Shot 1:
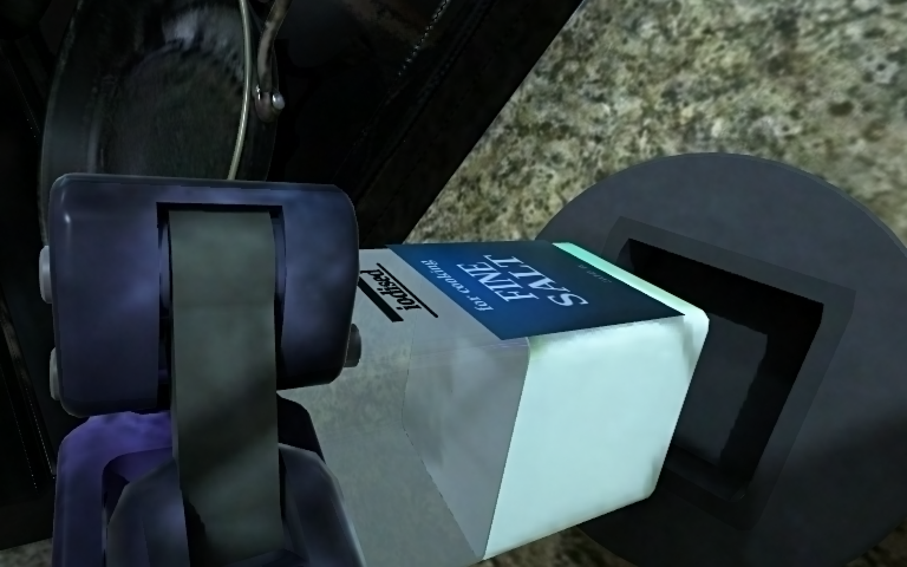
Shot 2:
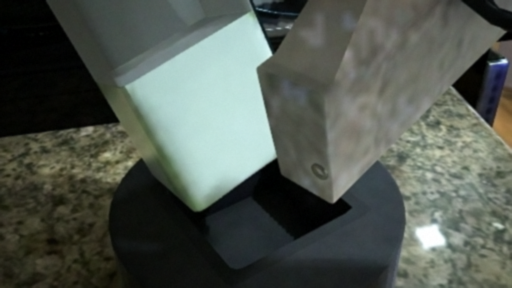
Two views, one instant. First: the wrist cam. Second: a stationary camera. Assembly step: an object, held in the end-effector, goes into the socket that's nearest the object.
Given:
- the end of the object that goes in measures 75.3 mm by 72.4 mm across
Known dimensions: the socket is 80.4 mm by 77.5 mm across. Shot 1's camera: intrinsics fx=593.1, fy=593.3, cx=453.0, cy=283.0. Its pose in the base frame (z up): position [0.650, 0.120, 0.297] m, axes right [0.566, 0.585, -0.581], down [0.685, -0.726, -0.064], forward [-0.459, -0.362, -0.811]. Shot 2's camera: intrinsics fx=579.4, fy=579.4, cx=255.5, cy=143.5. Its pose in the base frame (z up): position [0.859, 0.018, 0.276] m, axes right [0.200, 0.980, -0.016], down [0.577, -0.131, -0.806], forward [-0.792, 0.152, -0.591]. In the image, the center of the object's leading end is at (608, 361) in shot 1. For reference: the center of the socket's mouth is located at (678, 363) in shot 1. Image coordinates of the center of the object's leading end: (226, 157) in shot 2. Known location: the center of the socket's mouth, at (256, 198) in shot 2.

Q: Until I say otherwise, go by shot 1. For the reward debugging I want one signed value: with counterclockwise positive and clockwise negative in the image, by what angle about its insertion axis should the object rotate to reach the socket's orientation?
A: 2°

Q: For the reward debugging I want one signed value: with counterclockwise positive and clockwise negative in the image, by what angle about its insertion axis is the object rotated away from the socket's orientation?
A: -2°

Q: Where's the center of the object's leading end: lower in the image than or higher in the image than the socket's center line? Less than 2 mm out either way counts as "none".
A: Higher

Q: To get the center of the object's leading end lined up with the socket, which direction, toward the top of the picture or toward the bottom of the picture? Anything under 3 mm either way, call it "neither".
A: Down

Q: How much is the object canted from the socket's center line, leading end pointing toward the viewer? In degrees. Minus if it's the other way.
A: 24

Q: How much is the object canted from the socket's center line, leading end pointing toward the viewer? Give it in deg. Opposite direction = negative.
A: 24

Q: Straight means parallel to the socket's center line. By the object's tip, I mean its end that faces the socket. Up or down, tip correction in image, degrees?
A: Down 2°

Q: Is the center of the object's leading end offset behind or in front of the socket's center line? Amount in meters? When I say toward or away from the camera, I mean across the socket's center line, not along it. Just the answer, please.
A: 0.0198 m behind

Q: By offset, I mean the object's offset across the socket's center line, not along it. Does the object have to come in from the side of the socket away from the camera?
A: Yes
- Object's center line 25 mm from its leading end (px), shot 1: (559, 370)
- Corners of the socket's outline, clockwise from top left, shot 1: (625, 236), (829, 304), (738, 507), (559, 409)
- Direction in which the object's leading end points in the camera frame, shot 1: [0.85, -0.06, 0.52]
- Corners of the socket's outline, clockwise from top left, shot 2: (163, 189), (273, 142), (354, 208), (234, 272)
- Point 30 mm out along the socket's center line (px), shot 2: (255, 157)
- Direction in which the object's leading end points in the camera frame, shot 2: [0.40, 0.80, 0.44]
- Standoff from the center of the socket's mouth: 0.0216 m
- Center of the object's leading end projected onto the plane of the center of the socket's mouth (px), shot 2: (228, 186)
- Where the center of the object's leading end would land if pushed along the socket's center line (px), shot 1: (627, 359)
